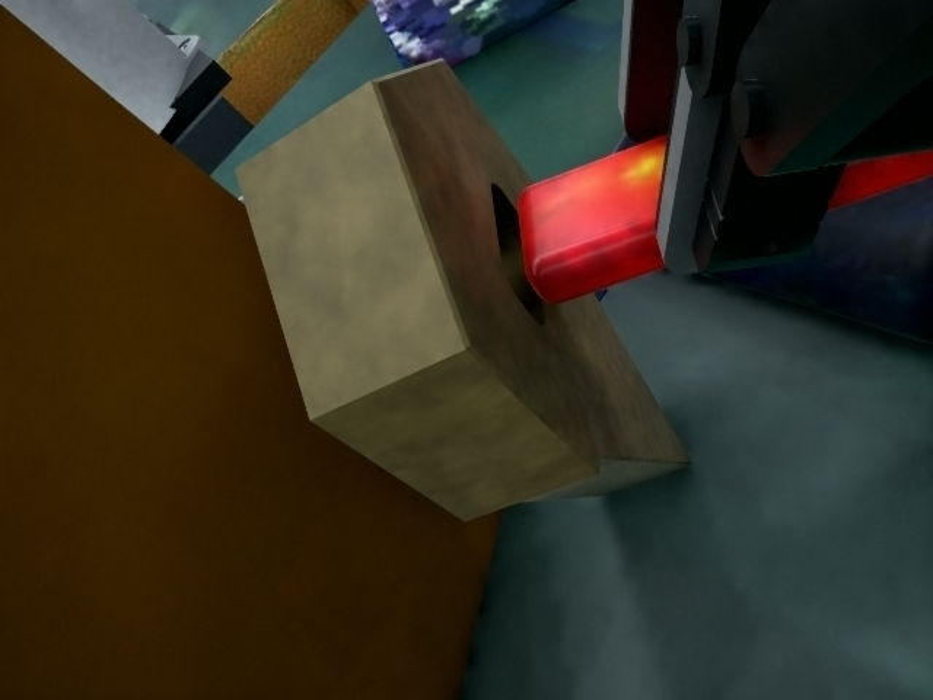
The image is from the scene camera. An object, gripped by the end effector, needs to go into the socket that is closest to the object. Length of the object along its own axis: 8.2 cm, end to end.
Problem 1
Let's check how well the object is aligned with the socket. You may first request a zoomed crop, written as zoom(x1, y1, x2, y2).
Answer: zoom(430, 140, 710, 420)
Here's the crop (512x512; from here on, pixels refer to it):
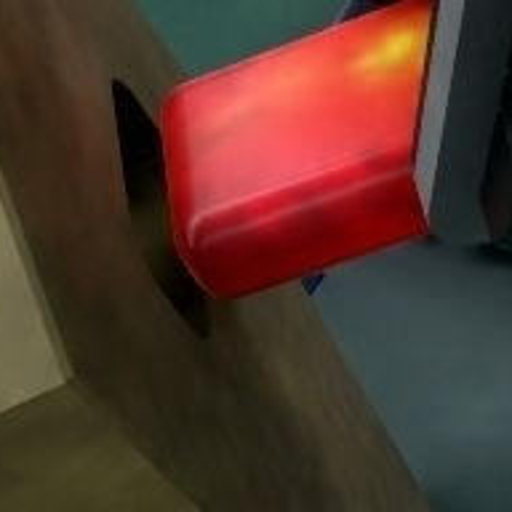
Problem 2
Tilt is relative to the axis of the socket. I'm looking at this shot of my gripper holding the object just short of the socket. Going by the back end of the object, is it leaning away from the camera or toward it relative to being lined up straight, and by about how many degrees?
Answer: Away from the camera, 4°
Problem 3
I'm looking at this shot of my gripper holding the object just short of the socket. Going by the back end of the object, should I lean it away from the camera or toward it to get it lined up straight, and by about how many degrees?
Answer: Toward the camera, 4°
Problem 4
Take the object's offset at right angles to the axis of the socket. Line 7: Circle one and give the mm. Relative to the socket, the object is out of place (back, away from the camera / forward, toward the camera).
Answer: Forward, toward the camera, 3 mm
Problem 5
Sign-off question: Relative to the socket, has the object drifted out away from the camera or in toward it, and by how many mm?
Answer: In toward the camera, 3 mm
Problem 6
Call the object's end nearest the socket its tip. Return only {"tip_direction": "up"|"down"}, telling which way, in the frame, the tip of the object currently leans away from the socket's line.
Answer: {"tip_direction": "up"}
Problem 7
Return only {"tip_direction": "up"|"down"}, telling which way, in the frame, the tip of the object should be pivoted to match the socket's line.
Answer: {"tip_direction": "down"}
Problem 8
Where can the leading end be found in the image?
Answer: (173, 200)
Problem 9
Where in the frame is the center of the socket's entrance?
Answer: (159, 204)
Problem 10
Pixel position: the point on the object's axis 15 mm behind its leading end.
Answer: (317, 147)
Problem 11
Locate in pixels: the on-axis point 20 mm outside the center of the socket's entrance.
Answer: (339, 114)
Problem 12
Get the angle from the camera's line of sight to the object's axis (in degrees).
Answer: 79
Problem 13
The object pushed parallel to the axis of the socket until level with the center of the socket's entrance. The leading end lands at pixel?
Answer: (154, 209)
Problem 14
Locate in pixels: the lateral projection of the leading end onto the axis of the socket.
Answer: (178, 194)
